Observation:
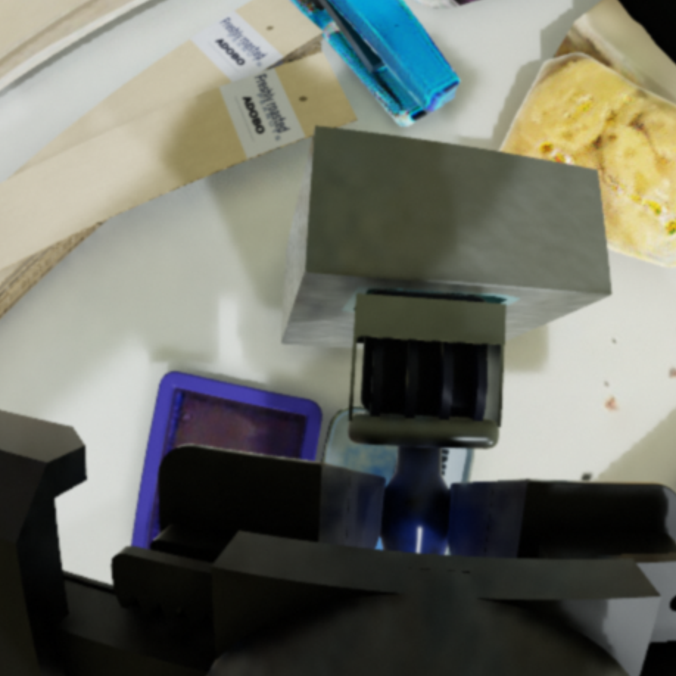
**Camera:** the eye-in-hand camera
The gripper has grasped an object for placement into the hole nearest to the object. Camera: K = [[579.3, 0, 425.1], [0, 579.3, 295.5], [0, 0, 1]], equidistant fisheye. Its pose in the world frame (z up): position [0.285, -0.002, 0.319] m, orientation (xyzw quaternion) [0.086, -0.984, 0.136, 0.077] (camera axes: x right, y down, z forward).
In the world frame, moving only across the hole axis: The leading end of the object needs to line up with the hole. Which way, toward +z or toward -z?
-z

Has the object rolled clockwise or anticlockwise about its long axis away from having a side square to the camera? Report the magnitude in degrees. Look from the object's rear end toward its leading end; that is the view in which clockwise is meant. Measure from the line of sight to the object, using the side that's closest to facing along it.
clockwise, 7 deg

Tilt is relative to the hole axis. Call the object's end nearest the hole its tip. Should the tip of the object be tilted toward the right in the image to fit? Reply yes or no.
no

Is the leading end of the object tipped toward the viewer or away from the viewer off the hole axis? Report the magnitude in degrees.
toward, 5 deg

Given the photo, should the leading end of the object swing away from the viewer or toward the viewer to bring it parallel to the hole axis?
away

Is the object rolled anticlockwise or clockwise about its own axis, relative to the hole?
anticlockwise

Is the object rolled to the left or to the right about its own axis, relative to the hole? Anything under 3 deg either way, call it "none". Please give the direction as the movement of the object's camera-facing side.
left

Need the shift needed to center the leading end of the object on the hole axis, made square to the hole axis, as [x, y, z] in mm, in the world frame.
[-3.9, -0.6, -20.9]

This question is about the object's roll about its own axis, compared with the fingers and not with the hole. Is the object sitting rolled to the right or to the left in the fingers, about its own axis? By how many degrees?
right, 6 deg

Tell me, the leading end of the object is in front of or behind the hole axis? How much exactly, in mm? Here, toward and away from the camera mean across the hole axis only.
in front, 21.3 mm

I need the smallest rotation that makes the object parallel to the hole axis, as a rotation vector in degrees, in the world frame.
[5, 1, 2]

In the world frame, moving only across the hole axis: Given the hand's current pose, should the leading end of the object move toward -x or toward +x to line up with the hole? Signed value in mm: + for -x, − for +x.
3.9

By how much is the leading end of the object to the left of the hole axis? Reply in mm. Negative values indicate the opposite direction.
0.1

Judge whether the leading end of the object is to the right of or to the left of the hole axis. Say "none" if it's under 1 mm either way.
none

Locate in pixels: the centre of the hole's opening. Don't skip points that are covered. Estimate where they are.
(427, 304)

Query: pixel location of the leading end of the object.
(427, 294)

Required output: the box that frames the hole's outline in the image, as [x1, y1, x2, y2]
[351, 287, 511, 318]

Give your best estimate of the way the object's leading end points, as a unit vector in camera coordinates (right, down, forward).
[0.05, -0.98, 0.17]

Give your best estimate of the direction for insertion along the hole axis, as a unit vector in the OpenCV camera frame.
[-0.01, -0.97, 0.26]

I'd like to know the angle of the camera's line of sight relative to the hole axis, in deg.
76 deg

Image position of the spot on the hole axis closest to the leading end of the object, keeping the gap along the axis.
(428, 312)

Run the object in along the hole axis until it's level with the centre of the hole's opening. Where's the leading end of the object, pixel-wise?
(427, 286)
